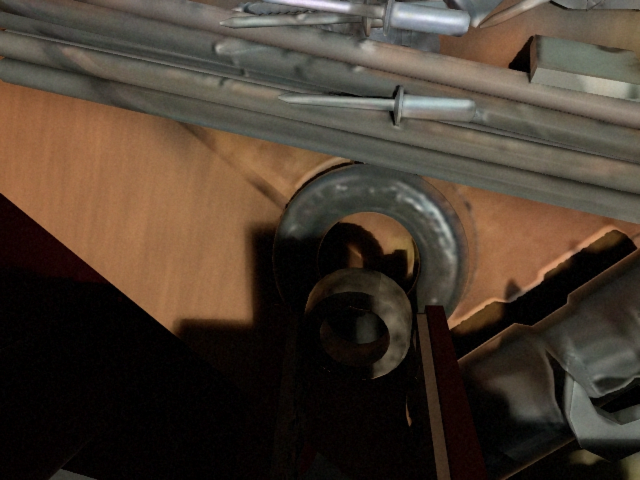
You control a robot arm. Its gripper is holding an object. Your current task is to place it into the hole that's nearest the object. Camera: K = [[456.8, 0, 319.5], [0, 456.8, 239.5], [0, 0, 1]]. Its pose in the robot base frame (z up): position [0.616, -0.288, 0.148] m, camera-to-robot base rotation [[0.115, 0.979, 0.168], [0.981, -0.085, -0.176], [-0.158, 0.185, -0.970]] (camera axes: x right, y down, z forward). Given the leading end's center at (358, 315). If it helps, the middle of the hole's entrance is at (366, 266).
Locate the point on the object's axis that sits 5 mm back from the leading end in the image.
(356, 328)

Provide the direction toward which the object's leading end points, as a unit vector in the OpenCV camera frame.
[0.17, -0.36, 0.92]

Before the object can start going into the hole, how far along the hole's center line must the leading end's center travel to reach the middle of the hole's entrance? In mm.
Hard to tell from nearly end-on: roughly 18 to 31 mm. A look from the side would settle it.

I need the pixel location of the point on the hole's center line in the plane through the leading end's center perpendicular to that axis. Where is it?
(360, 289)

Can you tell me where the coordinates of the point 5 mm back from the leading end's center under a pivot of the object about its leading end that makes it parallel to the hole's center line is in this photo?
(356, 324)

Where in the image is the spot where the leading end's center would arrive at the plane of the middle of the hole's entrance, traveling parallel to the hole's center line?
(364, 288)

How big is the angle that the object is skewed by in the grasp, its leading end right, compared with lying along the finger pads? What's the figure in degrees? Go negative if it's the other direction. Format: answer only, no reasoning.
+6

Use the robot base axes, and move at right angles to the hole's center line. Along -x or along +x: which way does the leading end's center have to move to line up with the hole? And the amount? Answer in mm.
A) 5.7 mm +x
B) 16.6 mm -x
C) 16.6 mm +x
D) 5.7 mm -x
D

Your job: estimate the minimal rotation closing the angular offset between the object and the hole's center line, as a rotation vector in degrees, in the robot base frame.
[-2, -10, 0]

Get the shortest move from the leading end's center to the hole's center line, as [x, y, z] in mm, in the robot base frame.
[-5.7, 1.1, 0.0]

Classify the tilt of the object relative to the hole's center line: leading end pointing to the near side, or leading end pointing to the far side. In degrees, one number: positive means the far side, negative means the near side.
-10

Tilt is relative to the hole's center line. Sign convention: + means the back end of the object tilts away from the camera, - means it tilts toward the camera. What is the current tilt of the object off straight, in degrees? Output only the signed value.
+10

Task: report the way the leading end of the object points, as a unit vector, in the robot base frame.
[-0.18, 0.03, -0.98]

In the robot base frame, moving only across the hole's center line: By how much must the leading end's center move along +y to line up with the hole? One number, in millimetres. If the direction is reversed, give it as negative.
+1.1

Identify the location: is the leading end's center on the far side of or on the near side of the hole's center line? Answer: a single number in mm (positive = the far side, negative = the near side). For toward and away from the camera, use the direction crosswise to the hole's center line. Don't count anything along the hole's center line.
+5.8
